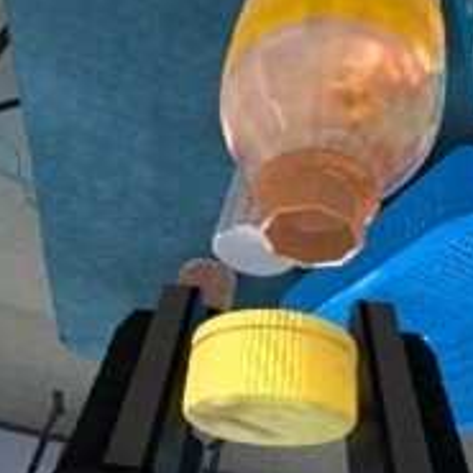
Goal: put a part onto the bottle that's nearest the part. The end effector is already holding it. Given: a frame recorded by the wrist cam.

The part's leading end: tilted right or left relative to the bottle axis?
Left
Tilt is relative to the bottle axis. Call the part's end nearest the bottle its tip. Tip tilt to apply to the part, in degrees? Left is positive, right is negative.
-4.9°
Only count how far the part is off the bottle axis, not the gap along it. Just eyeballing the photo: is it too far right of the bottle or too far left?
It's too far left.
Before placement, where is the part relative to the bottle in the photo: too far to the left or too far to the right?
It's too far to the left.
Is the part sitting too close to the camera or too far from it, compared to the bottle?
Too close
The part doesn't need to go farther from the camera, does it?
Yes, it does.
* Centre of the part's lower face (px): x=273, y=347
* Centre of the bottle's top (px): x=310, y=238
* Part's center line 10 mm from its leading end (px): x=270, y=401
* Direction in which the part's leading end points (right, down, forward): [0.07, -0.80, 0.59]
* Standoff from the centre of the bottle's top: 31 mm
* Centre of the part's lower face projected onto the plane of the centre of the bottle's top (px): x=292, y=220
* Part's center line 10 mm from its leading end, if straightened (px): x=266, y=400
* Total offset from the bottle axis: 7 mm
